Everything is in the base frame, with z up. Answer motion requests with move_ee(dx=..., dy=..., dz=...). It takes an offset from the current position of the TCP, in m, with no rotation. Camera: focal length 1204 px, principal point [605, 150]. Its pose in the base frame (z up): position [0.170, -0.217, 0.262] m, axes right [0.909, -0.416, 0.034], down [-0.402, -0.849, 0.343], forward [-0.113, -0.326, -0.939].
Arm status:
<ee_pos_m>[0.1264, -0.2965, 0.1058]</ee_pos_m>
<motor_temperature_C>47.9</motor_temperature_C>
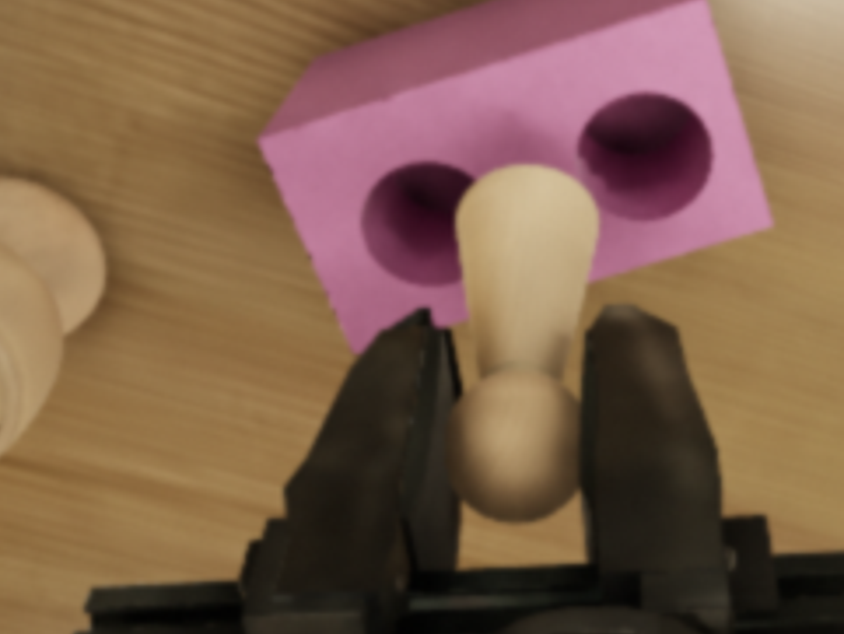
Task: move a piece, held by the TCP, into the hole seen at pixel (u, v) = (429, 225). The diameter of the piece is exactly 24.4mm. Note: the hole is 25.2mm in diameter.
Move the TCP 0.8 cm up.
move_ee(dx=0.0000, dy=0.0000, dz=0.0080)
